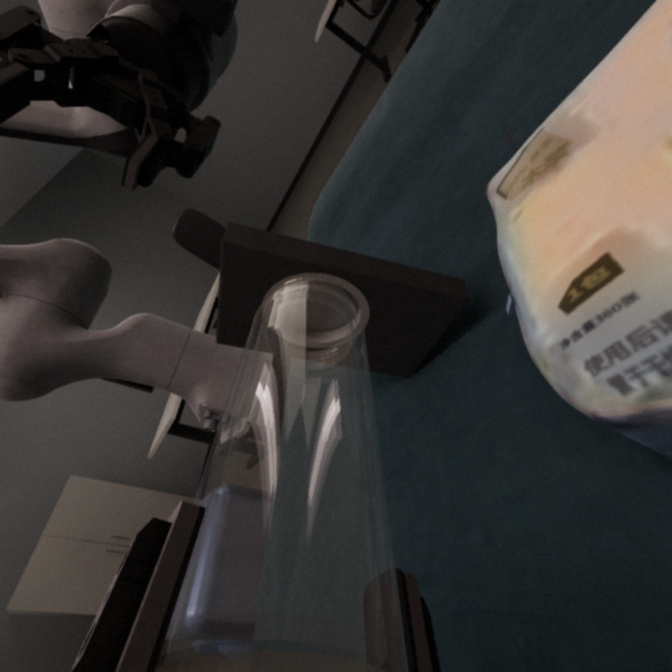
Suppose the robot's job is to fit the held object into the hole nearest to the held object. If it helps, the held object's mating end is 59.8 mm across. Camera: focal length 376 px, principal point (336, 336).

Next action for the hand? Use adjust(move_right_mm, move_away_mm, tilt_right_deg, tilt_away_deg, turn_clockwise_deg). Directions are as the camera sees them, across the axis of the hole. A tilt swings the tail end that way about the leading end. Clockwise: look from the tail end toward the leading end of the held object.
adjust(3.4, 6.3, 0, 16, 0)
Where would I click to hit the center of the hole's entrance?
(315, 314)
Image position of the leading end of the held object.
(310, 317)
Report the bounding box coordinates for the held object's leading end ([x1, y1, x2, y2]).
[265, 276, 355, 353]
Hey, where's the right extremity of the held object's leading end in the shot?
(354, 321)
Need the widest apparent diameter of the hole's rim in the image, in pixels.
90 px
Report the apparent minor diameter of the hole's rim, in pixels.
62 px
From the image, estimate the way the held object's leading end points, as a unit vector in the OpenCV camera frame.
[-0.01, -0.56, 0.83]
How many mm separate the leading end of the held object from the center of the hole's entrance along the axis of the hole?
9.3 mm
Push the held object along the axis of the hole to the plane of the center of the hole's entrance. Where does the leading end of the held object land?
(311, 307)
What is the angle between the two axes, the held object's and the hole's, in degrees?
16°
